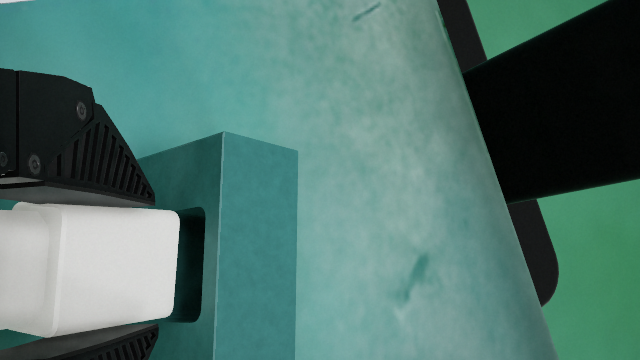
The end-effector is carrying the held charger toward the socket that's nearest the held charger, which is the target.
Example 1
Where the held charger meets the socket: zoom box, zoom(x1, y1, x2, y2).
zoom(0, 40, 320, 360)
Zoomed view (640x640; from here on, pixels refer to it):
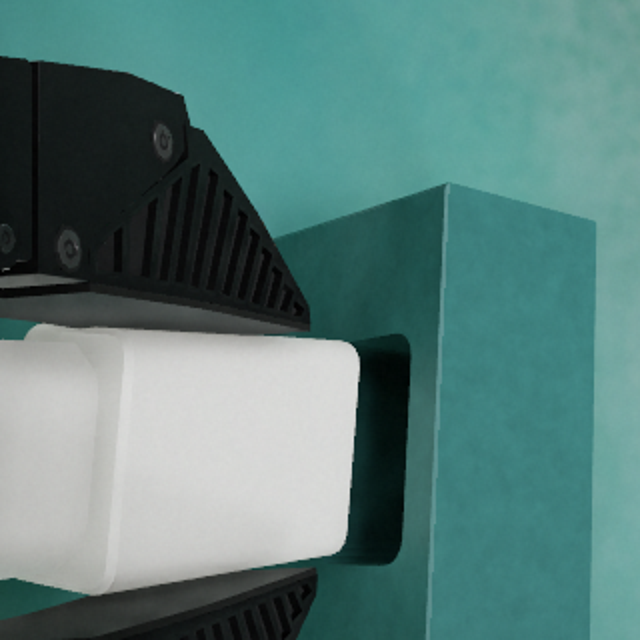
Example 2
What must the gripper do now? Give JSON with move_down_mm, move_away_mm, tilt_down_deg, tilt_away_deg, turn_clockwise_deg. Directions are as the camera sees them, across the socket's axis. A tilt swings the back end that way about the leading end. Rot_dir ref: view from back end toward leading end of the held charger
{"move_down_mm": 0.4, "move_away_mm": -11.0, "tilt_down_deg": -5, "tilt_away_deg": 17, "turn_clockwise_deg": -8}
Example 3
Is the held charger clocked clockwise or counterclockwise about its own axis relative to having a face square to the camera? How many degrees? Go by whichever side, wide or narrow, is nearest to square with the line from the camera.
clockwise, 7.5°
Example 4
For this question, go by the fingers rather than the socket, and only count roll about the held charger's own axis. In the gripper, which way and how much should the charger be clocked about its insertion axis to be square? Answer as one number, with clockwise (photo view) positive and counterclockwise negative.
-7.8°
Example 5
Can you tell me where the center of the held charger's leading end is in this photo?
[304, 443]
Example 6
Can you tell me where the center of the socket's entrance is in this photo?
[363, 449]
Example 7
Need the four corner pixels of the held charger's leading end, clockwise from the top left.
[263, 335], [365, 342], [349, 557], [246, 540]
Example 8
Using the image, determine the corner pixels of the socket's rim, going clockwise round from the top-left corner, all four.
[329, 346], [412, 330], [401, 566], [315, 564]
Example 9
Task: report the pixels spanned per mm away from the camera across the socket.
3.1
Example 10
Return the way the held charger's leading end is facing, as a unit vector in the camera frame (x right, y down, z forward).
[0.45, 0.08, 0.89]
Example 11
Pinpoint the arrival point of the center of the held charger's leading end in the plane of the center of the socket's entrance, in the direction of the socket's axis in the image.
[330, 445]
